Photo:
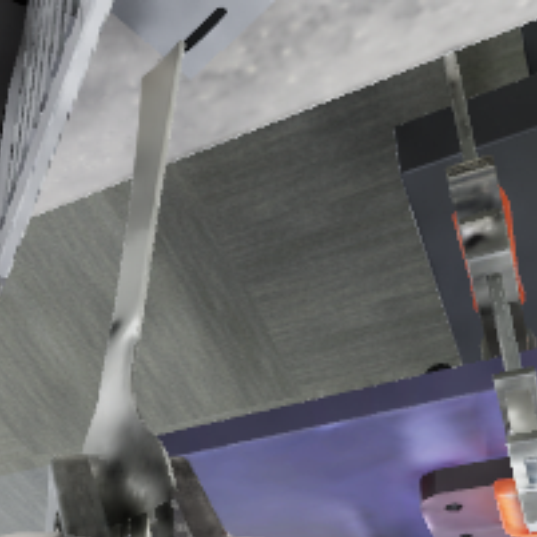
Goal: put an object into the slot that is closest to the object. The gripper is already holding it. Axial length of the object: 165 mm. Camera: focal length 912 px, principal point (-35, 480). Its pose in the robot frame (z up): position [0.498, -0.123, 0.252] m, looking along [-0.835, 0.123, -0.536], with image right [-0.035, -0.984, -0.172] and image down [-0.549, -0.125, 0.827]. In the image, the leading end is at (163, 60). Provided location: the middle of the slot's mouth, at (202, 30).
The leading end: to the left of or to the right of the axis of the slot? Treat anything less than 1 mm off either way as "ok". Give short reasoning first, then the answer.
Leading end at (163, 60), slot at (202, 30)
Gap along the axis ≈ 15.9 mm
Pushed straight in, it lands at (166, 25)
Its miss has a component of 36.8 px to the left
Scale that way ≈ 3.94 px/mm
Offset = 36.8 / 3.94 = 9.3 mm
Final answer: left
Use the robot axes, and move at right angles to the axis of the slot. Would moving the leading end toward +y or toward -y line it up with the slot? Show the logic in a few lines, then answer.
Move to the right ≈ 9.3 mm, along [0.09, -1.00, 0.00]
Move away from the viewer ≈ 1.7 mm, along [-1.00, -0.09, 0.00]
y: 9.3 × -1.0 + 1.7 × -0.09 = -9.5 mm
Final answer: -y
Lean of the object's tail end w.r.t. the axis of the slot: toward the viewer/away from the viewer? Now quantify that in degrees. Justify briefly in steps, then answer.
Leading end at (163, 60)
50 mm back along its center line: (152, 195)
If it were straight, that would be at (150, 191)
The difference has a component of 4.5 px away from the viewer
At about 3.68 px/mm, that's 4.5 / 3.68 = 1.2 mm
Its tail end leans asin(1.2 / 50) = 1° that way, so its leading end points toward the viewer
Final answer: away, 1 degree
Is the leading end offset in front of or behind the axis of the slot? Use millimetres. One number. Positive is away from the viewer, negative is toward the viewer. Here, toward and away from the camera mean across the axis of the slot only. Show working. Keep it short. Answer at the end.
Leading end at (163, 60), slot at (202, 30)
Gap along the axis ≈ 15.9 mm
Pushed straight in, it lands at (166, 25)
Its miss has a component of 6.3 px toward the viewer
Scale that way ≈ 3.72 px/mm
Offset = 6.3 / 3.72 = 1.7 mm
Final answer: -1.7
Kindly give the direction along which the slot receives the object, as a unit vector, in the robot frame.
[0.00, 0.00, -1.00]
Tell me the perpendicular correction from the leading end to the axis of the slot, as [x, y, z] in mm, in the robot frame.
[-0.8, -9.4, 0.0]
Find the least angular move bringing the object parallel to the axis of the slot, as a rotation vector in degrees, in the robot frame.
[-1, 1, 0]
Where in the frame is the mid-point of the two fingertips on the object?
(114, 502)
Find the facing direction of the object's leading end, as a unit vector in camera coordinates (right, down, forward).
[0.16, -0.84, 0.52]
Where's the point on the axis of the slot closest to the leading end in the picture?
(200, 66)
